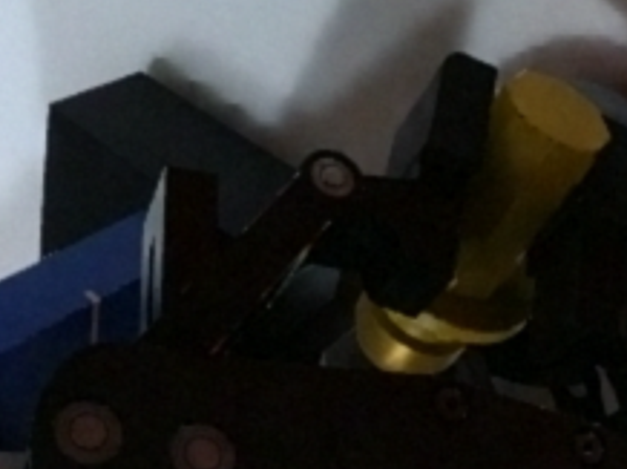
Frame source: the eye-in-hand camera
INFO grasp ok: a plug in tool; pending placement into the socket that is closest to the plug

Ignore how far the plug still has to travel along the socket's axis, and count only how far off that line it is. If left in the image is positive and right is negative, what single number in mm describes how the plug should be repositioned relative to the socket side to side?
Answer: -4.5 mm
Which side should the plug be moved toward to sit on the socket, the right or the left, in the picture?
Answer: right
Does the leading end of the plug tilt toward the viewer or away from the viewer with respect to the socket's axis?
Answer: Away
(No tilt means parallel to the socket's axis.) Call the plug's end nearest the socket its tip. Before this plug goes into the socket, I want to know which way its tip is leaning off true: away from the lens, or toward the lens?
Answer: Away from the lens
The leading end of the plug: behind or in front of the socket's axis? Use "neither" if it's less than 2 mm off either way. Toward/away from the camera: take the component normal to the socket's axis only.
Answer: neither
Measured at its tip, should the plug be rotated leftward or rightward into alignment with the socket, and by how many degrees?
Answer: Rightward, 11.5°
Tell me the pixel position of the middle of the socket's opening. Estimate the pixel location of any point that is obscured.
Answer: (413,378)
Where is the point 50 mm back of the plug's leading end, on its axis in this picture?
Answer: (552,120)
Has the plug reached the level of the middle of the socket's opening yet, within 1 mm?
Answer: No
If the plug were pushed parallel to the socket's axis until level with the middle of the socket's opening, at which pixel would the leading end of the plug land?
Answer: (386,373)
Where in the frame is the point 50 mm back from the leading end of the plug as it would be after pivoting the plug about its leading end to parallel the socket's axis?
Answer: (487,77)
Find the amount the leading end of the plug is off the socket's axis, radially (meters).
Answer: 0.0046 m
